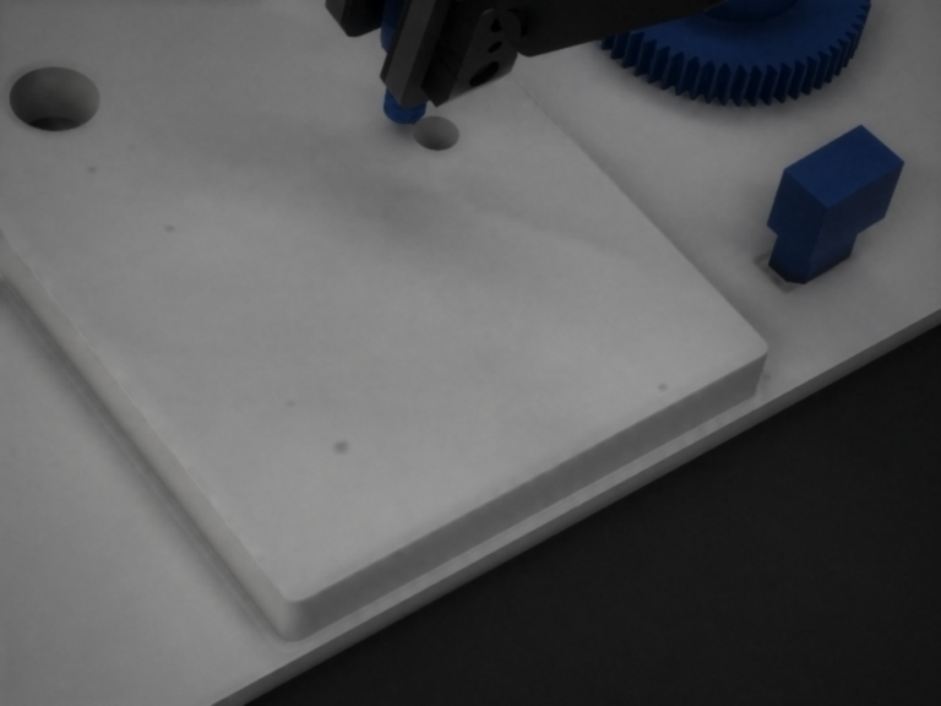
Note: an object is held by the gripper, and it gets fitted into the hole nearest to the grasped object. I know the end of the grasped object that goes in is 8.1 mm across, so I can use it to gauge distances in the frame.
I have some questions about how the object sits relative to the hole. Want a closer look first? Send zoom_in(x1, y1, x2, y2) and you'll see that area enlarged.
zoom_in(310, 30, 510, 230)
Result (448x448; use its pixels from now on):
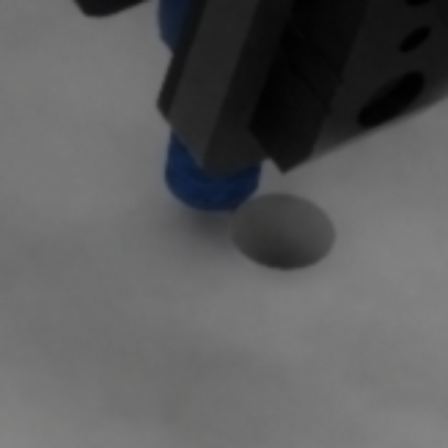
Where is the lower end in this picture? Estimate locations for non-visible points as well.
(212, 175)
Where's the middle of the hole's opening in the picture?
(282, 229)
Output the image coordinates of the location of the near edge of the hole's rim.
(277, 267)
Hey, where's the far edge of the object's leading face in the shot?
(217, 137)
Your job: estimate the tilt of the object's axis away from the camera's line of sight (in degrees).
37
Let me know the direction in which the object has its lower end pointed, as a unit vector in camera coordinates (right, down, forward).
[-0.11, 0.52, 0.85]
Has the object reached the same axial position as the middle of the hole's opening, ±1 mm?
No
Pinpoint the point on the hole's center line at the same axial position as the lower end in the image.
(286, 199)
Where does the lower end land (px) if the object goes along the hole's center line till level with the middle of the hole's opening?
(207, 205)
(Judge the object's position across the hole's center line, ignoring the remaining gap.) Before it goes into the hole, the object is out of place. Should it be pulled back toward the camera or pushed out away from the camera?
Pulled back
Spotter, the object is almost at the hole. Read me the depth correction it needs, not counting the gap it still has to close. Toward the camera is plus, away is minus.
+2 mm
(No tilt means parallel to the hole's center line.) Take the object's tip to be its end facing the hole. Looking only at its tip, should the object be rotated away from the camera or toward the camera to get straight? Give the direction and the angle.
Toward the camera, 7°
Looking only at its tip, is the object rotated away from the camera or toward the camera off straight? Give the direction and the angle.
Away from the camera, 7°
